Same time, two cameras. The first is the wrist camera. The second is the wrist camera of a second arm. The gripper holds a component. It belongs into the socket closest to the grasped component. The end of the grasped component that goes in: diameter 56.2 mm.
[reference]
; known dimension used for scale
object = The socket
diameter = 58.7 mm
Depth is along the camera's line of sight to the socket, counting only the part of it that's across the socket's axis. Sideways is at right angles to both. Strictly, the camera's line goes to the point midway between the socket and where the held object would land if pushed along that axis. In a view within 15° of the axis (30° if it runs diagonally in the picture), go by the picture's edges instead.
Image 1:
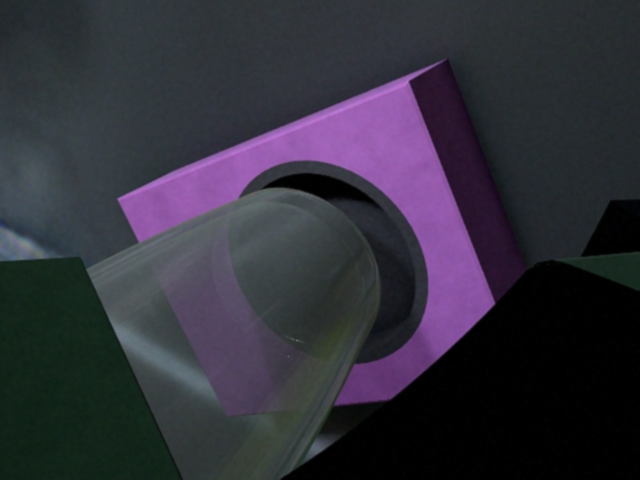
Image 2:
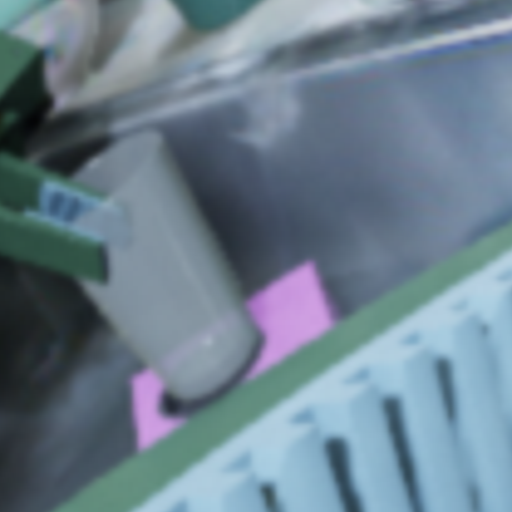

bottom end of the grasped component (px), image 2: [216, 362]
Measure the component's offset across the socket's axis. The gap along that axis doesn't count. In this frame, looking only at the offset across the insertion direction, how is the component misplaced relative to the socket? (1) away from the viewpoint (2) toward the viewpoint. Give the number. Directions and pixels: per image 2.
2
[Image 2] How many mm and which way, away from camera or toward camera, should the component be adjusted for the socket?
2.8 mm away from the camera.
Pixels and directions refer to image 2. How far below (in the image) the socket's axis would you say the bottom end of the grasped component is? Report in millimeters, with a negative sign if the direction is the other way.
-5.0
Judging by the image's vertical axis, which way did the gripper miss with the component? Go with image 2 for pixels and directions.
Up
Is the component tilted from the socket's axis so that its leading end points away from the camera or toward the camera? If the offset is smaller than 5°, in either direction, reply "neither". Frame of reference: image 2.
neither
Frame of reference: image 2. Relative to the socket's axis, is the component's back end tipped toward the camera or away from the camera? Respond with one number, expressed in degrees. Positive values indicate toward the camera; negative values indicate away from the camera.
-1
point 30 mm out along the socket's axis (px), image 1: [269, 316]
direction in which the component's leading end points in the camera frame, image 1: [0.43, -0.39, 0.81]
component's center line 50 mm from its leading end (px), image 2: [164, 283]
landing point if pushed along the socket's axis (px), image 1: [304, 265]
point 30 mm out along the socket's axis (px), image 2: [181, 324]
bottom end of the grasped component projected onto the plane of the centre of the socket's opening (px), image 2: [220, 367]
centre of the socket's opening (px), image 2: [211, 371]
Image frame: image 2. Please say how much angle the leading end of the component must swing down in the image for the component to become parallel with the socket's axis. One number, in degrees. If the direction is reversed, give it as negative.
2
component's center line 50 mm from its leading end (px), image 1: [204, 361]
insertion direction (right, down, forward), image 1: [0.46, -0.39, 0.80]
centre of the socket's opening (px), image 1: [321, 267]
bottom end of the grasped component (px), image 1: [299, 270]
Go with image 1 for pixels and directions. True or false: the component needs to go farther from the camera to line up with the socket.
False
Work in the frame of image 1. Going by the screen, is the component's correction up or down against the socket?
The correction is down on the screen.
